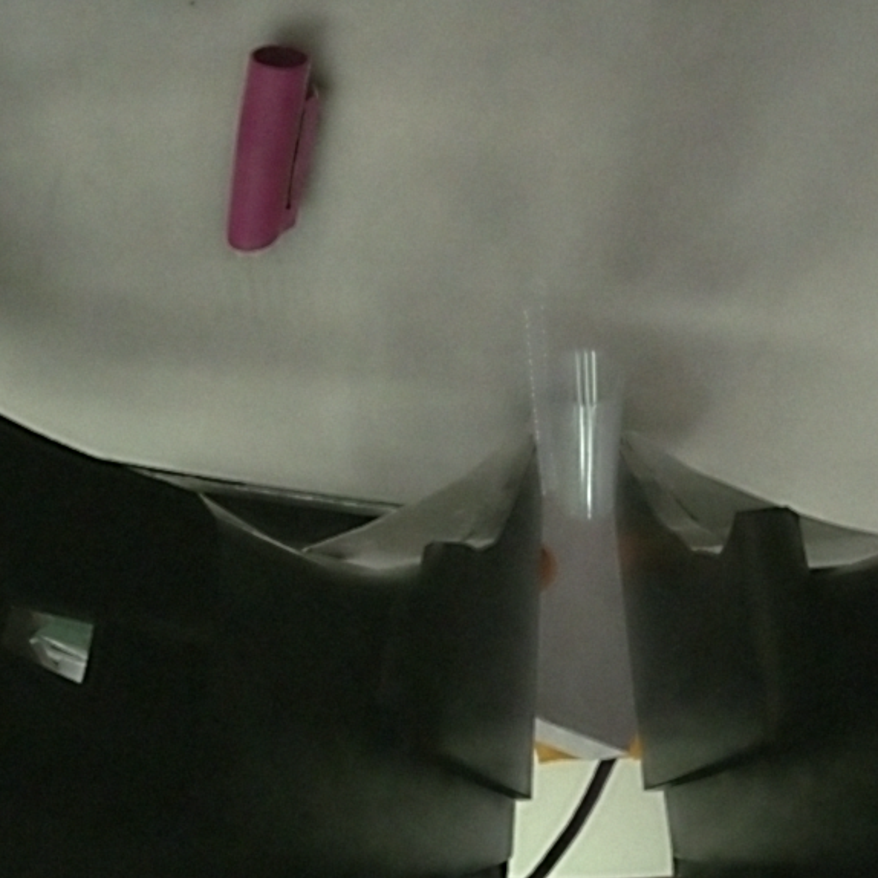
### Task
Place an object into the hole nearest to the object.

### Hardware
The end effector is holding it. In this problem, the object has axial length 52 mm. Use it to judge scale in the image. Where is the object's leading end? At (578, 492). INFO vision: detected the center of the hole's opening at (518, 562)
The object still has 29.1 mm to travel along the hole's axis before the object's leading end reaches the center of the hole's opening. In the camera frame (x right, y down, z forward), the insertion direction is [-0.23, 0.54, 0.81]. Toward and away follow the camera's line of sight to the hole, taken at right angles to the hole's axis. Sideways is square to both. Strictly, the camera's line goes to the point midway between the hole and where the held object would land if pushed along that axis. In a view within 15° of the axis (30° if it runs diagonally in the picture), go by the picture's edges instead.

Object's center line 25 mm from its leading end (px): (576, 417)
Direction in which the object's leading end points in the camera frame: [0.03, 0.59, 0.81]
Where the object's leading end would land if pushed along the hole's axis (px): (549, 547)
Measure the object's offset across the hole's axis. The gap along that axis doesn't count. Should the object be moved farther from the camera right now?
No
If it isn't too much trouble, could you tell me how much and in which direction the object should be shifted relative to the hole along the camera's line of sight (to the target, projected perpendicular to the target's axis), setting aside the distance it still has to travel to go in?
7 mm toward the camera
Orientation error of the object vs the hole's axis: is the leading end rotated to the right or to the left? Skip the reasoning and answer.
Right
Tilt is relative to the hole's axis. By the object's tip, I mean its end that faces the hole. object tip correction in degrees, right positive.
-14.9
